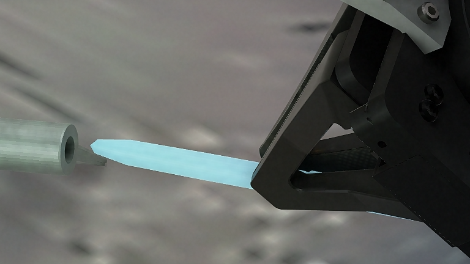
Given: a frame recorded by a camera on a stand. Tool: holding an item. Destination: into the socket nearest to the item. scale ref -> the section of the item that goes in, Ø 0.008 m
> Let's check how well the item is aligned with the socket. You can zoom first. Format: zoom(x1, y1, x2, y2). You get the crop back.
zoom(60, 90, 190, 220)
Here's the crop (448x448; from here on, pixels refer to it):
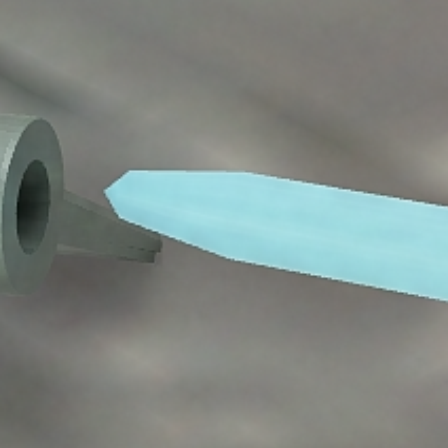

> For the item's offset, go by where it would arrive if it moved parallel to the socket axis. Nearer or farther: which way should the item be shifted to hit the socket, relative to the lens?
Nearer

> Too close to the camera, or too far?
Too far.

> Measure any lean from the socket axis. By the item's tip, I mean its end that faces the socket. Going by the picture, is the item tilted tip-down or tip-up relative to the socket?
tip-up

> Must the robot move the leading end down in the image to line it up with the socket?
Yes

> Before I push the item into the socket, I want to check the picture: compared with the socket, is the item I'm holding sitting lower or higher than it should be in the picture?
higher
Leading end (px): [104, 191]
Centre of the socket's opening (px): [33, 207]
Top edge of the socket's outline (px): [37, 159]
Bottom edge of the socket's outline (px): [28, 255]
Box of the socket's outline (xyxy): [16, 159, 49, 254]
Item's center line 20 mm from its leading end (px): [310, 229]
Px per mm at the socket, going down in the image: 10.9
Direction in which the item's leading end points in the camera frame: [-0.95, -0.17, 0.24]
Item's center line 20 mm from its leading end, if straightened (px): [312, 209]
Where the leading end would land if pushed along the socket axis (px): [49, 186]
